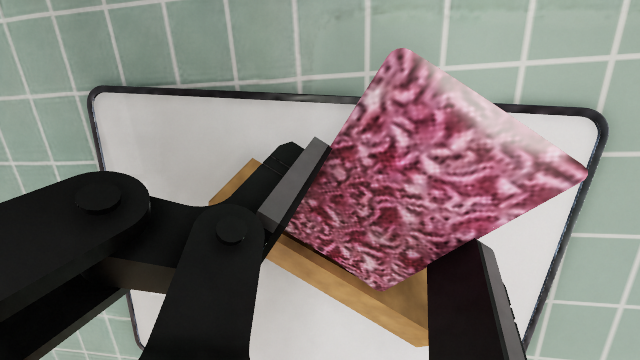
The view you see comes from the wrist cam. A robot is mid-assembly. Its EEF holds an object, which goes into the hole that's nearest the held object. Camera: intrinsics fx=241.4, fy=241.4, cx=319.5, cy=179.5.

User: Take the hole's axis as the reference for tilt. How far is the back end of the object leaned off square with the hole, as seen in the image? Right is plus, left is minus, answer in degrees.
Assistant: 5°
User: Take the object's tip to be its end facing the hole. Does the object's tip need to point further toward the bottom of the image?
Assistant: No
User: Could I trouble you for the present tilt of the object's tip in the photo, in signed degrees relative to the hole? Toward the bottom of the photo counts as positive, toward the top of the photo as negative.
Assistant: +4°
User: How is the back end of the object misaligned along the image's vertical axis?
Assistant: Tilted up
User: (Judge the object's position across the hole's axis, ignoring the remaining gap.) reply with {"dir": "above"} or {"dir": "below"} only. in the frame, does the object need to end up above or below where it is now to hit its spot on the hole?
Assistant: {"dir": "above"}
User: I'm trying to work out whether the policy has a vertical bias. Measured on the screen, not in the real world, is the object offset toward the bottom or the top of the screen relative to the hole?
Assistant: Bottom
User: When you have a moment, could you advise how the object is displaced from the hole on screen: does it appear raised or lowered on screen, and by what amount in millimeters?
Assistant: Lowered, 4.8 mm
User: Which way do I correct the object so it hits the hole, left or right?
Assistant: left
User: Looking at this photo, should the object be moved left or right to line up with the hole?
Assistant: It should be moved left.
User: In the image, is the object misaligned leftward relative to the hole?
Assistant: No
